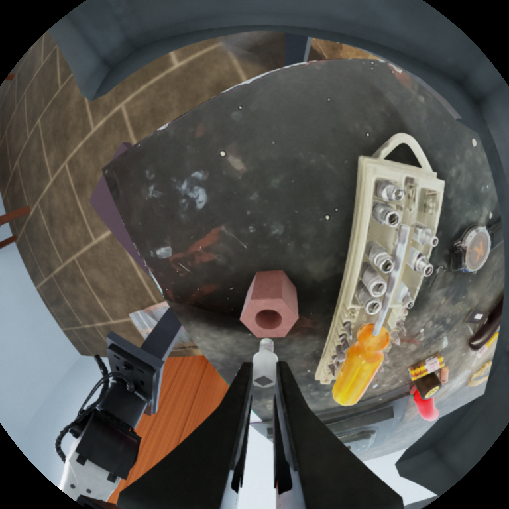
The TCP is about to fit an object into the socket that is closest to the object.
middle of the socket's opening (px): [268, 319]
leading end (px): [266, 342]
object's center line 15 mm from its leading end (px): [265, 364]
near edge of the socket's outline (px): [269, 309]
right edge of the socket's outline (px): [282, 321]
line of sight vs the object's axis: 46 degrees
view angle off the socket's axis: 41 degrees
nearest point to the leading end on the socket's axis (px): [265, 349]
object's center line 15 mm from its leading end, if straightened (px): [264, 364]
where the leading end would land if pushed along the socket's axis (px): [270, 312]
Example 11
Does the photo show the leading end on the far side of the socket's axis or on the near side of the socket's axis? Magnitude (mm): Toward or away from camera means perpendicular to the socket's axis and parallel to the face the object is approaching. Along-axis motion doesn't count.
near side, 6 mm
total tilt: 1 degree
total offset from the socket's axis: 6 mm
